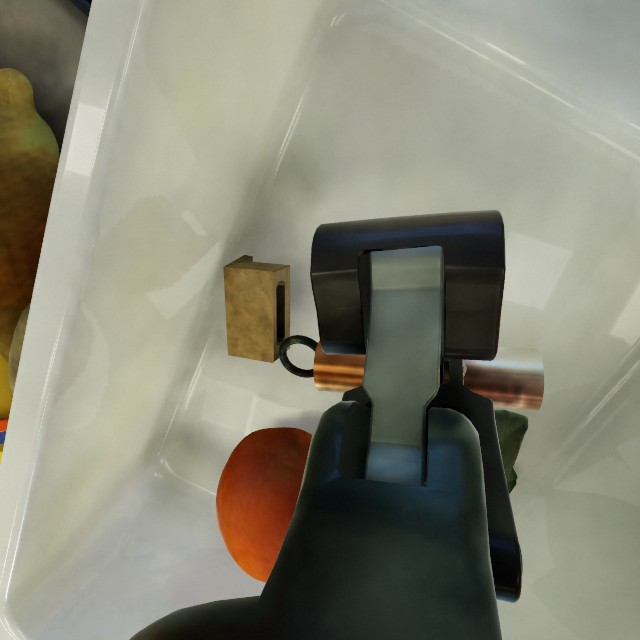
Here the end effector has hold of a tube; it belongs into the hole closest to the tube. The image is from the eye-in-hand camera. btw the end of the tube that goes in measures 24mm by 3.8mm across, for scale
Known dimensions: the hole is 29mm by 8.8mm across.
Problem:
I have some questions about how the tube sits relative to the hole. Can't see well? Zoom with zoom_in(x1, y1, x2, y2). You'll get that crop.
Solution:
zoom_in(200, 200, 460, 460)
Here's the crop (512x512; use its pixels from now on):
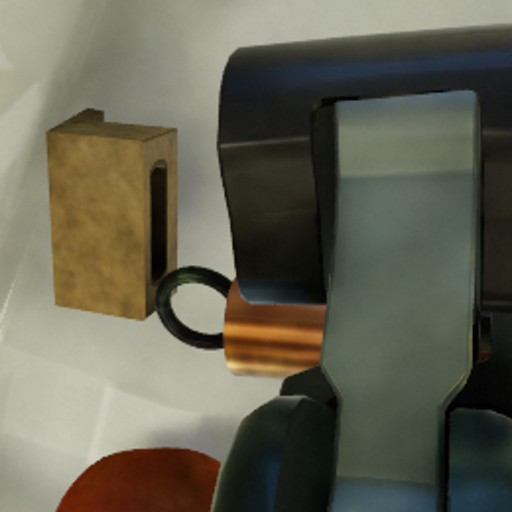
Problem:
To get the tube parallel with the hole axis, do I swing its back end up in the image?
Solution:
No
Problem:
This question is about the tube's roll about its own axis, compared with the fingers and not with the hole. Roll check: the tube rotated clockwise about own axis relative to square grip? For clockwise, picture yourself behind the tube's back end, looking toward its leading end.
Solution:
No
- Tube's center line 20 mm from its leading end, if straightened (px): [232, 319]
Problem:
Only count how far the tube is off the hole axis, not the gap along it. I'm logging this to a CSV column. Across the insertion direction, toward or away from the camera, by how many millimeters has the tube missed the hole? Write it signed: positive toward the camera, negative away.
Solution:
-4
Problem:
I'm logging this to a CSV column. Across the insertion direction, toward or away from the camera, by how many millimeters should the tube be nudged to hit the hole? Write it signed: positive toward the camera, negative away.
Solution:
4
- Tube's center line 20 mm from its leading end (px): [233, 311]
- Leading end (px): [155, 306]
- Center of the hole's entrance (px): [158, 223]
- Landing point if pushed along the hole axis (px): [152, 305]
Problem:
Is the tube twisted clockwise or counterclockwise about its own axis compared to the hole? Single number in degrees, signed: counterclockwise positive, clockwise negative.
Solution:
15
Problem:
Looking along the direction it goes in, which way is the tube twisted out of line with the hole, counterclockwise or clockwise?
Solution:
It's twisted 15° counterclockwise out of line.
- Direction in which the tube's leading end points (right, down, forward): [-0.95, -0.03, 0.31]
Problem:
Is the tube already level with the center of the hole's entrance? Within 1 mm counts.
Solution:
Yes
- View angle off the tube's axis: 66°
